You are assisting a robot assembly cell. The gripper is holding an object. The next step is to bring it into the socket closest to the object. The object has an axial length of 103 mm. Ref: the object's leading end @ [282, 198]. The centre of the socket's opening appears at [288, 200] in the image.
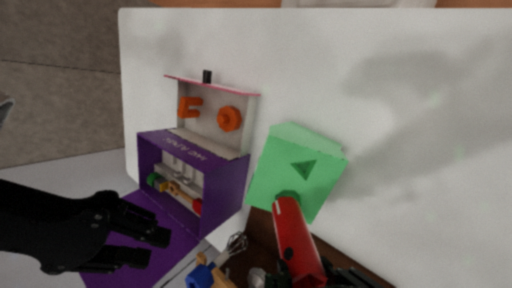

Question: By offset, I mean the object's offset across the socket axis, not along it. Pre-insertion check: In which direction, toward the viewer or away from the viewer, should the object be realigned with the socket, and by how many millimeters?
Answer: Away from the viewer, 6 mm

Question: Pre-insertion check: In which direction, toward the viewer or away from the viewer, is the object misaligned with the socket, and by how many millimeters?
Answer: Toward the viewer, 6 mm

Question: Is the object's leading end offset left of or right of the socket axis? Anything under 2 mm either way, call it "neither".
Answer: Left

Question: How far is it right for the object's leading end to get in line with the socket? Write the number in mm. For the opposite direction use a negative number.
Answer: 8

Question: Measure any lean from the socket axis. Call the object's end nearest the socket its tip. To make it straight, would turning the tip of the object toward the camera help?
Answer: No

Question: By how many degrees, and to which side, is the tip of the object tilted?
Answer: 10° to the left

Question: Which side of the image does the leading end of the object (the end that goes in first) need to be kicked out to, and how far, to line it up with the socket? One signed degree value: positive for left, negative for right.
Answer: -10°
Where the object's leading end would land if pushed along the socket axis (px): [282, 197]
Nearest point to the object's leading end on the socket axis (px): [288, 202]
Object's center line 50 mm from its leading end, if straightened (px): [283, 228]
